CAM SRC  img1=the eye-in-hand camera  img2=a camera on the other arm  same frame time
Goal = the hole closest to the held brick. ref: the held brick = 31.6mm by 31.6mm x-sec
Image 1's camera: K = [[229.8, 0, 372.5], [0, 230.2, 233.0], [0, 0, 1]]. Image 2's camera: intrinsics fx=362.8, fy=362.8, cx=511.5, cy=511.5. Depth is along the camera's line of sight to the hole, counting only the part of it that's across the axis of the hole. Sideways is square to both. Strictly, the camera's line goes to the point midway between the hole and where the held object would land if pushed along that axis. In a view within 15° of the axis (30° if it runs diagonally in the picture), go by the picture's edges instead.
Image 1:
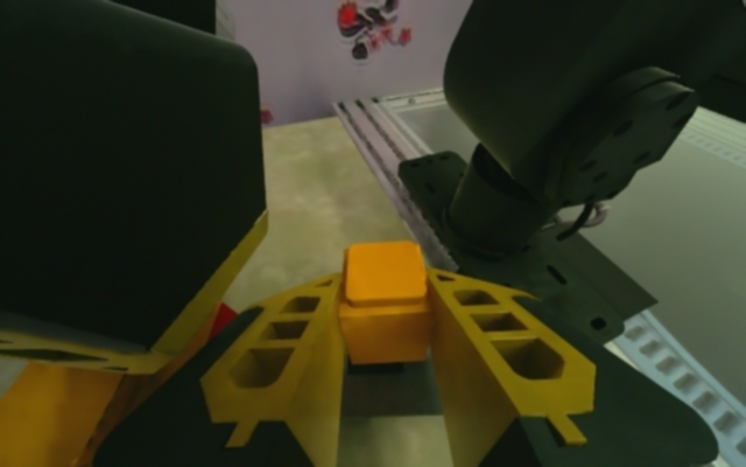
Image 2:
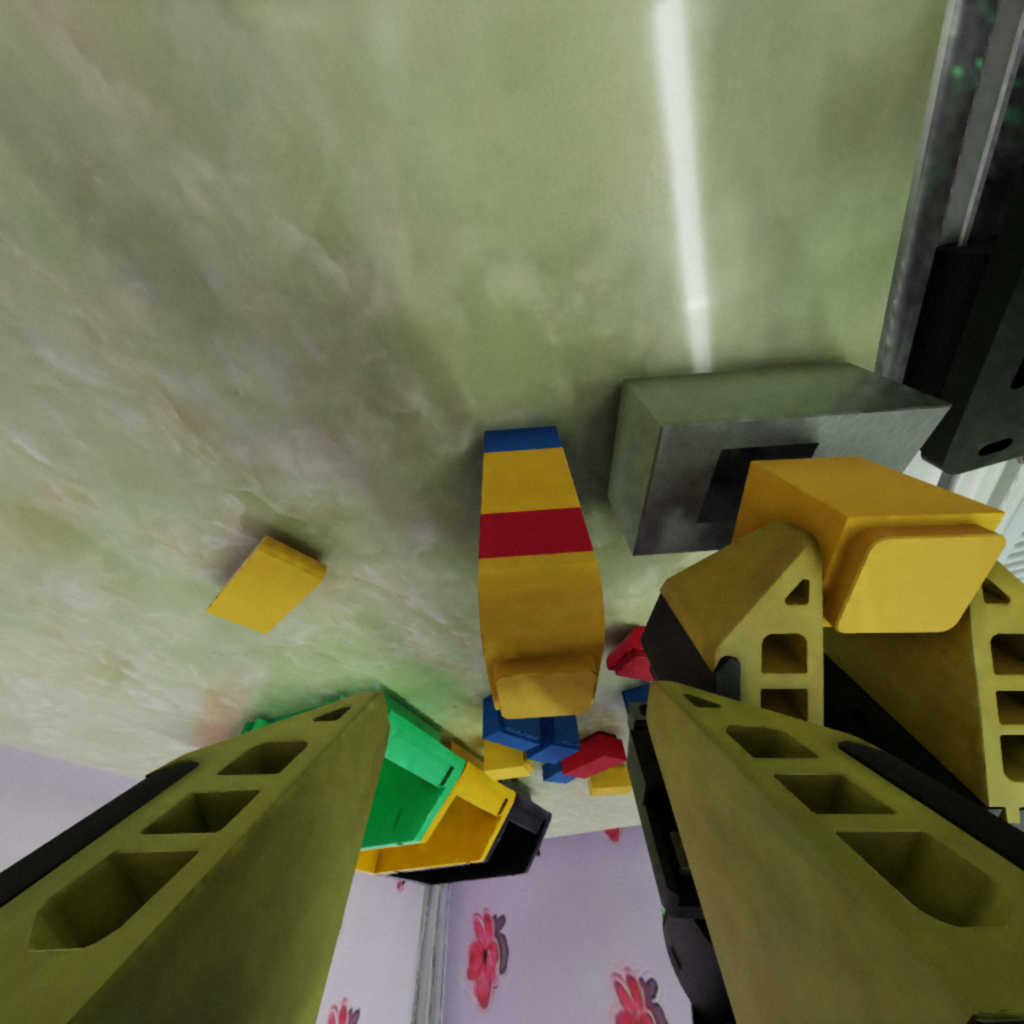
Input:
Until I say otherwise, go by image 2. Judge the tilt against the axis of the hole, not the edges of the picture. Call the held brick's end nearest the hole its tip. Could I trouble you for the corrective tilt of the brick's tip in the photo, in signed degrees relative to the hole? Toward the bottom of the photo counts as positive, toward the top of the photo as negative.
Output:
-7°
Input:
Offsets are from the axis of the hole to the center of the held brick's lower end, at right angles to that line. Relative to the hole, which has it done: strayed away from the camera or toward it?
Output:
away
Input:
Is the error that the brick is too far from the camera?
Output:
Yes
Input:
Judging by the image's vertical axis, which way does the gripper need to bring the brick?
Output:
Down
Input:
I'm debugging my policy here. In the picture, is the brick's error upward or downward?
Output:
Upward
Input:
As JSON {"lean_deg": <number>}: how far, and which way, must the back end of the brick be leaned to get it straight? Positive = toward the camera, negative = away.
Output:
{"lean_deg": -12}
